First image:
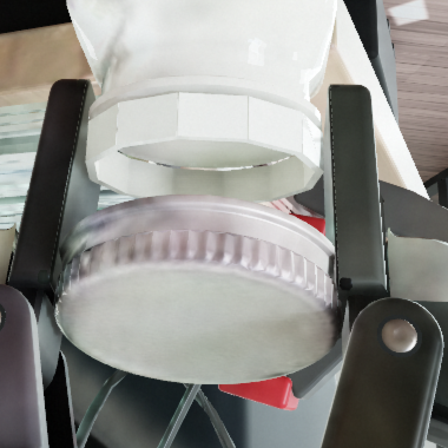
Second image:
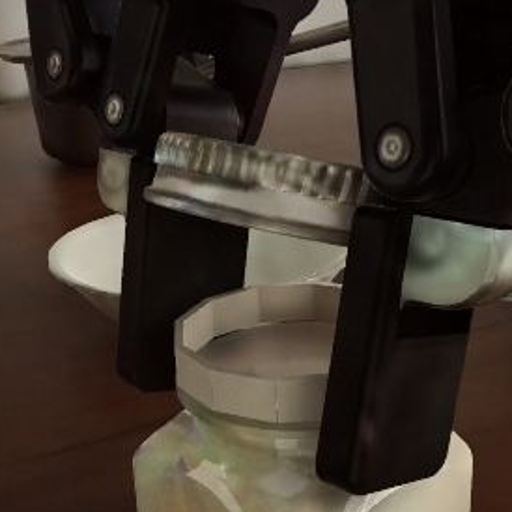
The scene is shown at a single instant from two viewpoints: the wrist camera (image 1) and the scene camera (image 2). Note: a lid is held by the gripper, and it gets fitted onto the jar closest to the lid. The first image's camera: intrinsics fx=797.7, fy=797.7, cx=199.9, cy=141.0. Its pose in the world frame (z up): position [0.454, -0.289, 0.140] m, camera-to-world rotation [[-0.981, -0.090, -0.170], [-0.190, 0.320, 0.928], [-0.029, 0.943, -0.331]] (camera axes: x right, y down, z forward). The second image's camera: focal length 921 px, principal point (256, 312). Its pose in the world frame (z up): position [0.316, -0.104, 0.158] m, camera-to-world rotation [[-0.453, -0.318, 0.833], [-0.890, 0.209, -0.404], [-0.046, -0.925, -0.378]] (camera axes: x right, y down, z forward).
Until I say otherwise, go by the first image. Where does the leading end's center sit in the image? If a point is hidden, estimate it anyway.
(199, 271)
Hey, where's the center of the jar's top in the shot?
(203, 176)
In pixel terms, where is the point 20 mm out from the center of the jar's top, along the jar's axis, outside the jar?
(199, 300)
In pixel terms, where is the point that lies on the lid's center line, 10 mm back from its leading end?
(196, 331)
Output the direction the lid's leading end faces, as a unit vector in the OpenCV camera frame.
[0.05, -0.79, 0.61]
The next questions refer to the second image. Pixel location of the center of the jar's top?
(296, 324)
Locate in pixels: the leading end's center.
(292, 227)
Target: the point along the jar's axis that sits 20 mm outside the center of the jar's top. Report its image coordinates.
(292, 197)
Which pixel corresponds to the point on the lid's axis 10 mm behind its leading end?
(306, 159)
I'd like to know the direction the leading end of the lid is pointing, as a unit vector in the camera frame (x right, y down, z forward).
[-0.19, 0.97, 0.17]
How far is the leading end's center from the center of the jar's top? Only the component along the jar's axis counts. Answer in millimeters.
15.5 mm
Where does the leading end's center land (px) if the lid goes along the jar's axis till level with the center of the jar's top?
(295, 324)
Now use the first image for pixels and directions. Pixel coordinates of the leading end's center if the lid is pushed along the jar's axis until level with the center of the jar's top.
(202, 176)
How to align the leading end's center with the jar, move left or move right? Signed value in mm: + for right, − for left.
0.1
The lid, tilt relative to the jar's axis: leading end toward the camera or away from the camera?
away
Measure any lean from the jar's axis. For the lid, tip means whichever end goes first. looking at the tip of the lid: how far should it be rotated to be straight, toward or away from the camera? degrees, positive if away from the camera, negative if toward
-18°
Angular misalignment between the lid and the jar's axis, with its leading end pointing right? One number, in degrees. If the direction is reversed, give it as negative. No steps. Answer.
1
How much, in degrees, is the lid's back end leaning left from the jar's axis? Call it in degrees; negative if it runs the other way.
1
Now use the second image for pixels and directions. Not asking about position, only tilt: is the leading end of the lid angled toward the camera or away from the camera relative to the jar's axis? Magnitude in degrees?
13° toward
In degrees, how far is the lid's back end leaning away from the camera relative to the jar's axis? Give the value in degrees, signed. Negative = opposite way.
13
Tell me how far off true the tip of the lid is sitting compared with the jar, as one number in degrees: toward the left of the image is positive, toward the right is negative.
13°
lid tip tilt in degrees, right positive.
-13
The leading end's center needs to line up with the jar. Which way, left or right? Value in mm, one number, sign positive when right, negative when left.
0.2
